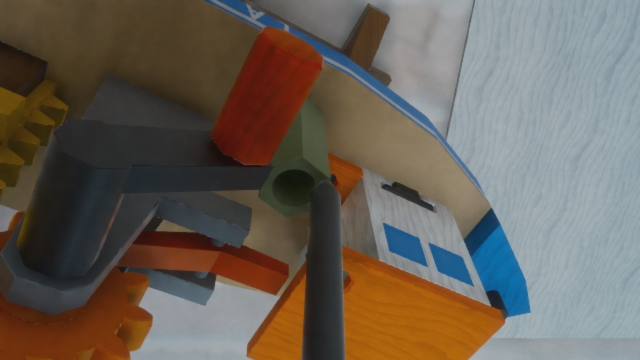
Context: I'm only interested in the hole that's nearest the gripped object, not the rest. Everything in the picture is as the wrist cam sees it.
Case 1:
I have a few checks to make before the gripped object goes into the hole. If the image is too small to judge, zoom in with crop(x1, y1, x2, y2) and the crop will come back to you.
crop(230, 120, 420, 310)
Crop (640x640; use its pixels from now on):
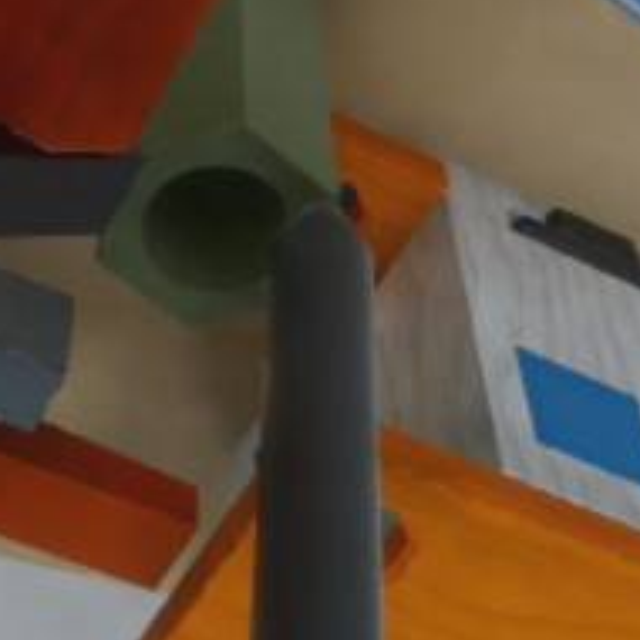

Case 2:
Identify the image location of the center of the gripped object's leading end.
(321, 220)

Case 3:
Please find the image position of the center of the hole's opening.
(216, 230)

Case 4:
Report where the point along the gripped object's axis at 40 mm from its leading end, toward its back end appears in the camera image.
(318, 518)

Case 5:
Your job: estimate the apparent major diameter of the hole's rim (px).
151 px

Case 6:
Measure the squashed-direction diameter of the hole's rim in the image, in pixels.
125 px

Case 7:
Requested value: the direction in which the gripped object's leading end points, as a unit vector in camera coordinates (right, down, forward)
[0.02, -0.53, 0.85]

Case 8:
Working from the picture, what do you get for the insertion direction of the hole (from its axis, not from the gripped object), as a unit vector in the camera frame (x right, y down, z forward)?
[-0.05, -0.54, 0.84]

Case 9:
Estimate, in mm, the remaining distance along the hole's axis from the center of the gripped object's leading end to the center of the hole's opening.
1.7 mm

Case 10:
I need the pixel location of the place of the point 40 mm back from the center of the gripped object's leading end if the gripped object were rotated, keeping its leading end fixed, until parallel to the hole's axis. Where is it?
(351, 522)

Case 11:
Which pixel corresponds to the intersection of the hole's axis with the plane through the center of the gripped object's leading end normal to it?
(216, 241)

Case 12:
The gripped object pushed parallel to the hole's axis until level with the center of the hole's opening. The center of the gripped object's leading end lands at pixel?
(320, 210)

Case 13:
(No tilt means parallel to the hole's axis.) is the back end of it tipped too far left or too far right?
left

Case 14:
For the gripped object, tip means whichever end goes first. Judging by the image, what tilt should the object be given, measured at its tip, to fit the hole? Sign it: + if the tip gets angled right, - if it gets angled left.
-3°

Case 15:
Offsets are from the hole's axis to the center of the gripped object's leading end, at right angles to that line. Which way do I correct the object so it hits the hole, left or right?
left

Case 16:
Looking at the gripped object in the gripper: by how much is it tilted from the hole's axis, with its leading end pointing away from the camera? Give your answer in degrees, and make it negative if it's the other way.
1

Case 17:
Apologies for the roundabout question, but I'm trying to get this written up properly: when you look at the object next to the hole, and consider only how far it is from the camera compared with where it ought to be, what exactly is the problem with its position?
It's too close to the camera

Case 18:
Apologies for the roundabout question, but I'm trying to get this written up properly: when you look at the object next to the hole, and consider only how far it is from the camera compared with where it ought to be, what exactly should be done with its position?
Move it farther from the camera

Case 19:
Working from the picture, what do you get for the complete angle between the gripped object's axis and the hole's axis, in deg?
4°
